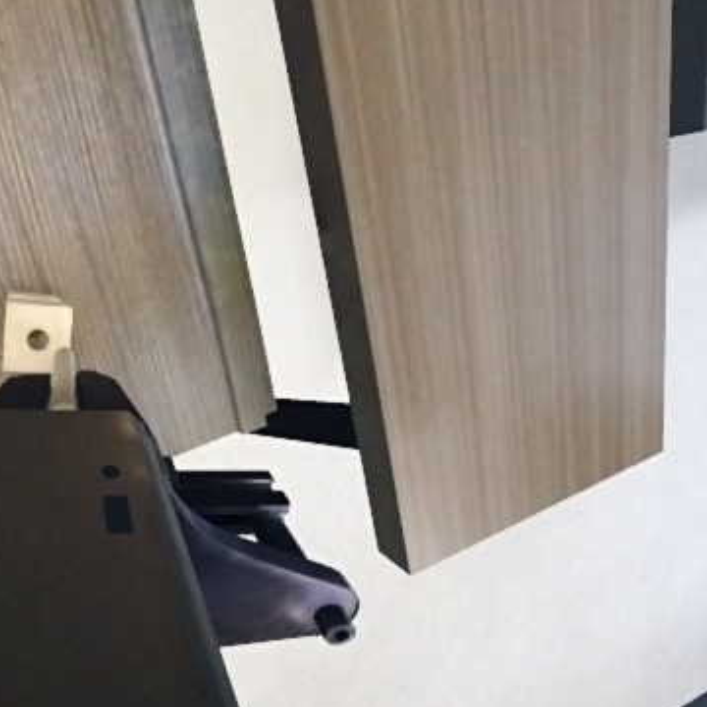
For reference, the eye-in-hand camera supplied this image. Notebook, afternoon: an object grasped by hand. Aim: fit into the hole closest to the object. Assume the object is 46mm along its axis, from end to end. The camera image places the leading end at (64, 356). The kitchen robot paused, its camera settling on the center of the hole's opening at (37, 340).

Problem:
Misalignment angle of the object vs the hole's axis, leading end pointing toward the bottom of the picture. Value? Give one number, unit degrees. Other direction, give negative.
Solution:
-7.9

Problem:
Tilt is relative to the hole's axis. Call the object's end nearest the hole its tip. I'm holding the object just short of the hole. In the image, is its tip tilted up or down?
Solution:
Up

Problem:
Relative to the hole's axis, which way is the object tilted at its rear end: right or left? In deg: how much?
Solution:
left, 9.1°

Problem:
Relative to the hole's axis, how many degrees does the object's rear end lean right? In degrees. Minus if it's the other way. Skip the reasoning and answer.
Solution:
-9.1
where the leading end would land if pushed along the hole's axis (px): (60, 349)

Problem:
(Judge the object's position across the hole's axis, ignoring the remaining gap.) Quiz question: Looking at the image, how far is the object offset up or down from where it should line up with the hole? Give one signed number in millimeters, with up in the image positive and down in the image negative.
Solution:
-4.8 mm
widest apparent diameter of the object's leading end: 21 px
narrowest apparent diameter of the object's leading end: 19 px
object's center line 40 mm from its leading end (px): (63, 405)
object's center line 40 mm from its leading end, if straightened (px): (83, 388)

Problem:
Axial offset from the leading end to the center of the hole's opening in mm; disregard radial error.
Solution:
Can't tell exactly when looking along the axis: roughly 6 to 24 mm. A look from the side would settle it.
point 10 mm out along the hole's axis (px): (39, 345)
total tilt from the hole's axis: 12.1°
